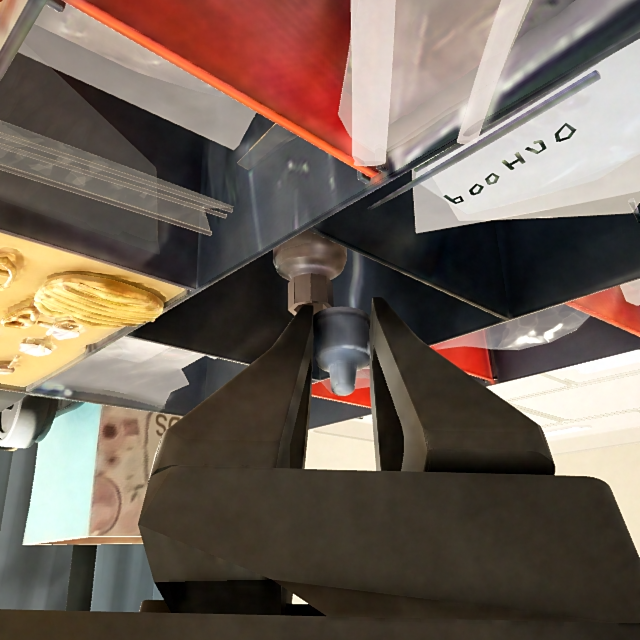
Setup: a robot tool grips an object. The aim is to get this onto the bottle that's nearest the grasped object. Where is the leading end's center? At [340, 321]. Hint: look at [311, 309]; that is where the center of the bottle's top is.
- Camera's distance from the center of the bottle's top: 16.7 cm
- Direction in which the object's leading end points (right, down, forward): [-0.01, -0.86, 0.50]
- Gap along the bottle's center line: 3 mm
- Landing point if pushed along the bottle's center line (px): [340, 310]
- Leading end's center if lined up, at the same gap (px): [311, 320]
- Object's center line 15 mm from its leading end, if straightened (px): [342, 371]
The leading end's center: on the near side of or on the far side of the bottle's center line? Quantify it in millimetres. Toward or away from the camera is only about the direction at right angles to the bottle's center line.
1 mm to the far side
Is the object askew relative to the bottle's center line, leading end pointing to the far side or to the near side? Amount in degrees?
8 degrees to the far side
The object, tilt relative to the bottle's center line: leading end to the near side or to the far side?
Far side
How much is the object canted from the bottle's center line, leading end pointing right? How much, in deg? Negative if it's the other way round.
+1
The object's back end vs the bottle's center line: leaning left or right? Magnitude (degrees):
1 degree left
